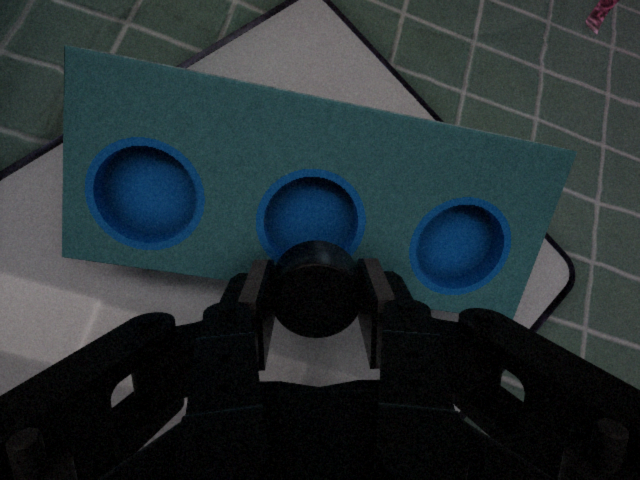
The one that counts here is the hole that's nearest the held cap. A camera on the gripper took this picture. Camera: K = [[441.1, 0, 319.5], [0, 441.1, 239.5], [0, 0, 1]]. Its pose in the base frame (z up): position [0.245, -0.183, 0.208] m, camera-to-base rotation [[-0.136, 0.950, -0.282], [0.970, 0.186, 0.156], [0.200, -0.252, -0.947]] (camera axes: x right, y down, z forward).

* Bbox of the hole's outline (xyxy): [263, 176, 357, 266]
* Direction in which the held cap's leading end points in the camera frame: [-0.03, -0.42, 0.91]
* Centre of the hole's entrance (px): (311, 223)
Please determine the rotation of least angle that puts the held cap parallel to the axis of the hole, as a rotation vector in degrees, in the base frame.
[-2, -6, 1]
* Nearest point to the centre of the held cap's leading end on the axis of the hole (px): (312, 227)
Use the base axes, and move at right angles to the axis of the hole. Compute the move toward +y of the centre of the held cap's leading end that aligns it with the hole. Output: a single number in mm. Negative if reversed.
-5.6
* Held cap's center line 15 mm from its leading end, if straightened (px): (319, 297)
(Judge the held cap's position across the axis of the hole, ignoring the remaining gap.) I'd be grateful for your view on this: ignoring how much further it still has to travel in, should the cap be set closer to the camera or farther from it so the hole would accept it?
closer
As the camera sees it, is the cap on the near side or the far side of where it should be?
the far side
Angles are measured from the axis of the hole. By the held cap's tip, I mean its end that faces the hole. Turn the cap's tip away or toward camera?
away
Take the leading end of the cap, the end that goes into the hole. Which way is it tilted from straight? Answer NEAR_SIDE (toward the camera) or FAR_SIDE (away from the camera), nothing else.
NEAR_SIDE
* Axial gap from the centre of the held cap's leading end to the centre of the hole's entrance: 4.0 mm
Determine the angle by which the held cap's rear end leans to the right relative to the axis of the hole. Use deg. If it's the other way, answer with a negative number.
-4
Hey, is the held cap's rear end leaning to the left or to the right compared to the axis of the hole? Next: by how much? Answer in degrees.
Left, 4°
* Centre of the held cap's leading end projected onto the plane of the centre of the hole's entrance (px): (314, 273)
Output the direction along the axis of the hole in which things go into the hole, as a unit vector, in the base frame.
[-0.57, 0.00, -0.82]
